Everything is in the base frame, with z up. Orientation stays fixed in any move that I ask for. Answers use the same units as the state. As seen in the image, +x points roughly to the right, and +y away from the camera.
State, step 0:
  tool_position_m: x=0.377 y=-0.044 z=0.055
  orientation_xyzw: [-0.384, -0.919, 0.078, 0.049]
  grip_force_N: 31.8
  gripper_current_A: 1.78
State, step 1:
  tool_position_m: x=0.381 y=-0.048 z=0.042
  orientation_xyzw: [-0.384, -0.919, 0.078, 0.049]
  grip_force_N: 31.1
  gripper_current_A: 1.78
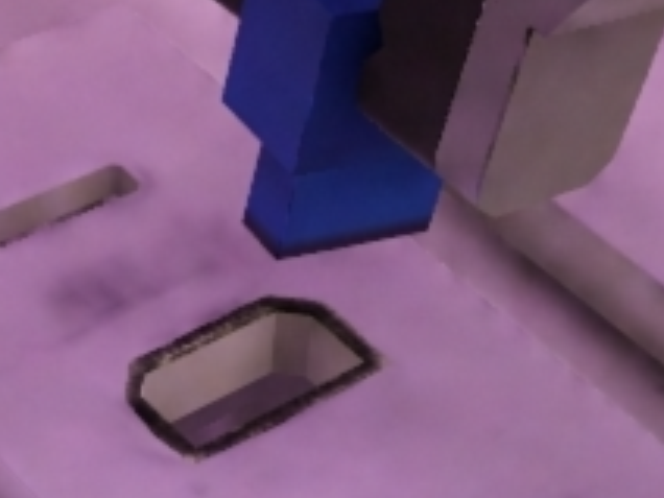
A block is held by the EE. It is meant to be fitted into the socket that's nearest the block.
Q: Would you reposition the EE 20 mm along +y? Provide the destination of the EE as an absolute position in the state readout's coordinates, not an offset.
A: x=0.381 y=-0.028 z=0.042
